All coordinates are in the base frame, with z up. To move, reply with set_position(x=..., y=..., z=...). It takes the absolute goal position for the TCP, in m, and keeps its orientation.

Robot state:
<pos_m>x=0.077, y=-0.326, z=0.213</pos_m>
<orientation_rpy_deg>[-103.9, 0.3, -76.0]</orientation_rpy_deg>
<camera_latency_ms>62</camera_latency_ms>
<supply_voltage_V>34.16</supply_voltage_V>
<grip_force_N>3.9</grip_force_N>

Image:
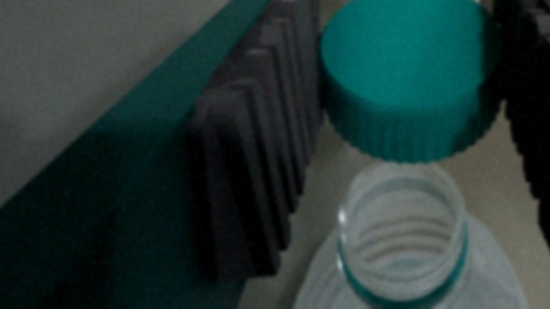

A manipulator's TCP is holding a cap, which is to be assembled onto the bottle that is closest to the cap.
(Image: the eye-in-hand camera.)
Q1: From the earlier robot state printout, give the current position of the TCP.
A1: x=0.077, y=-0.326, z=0.213
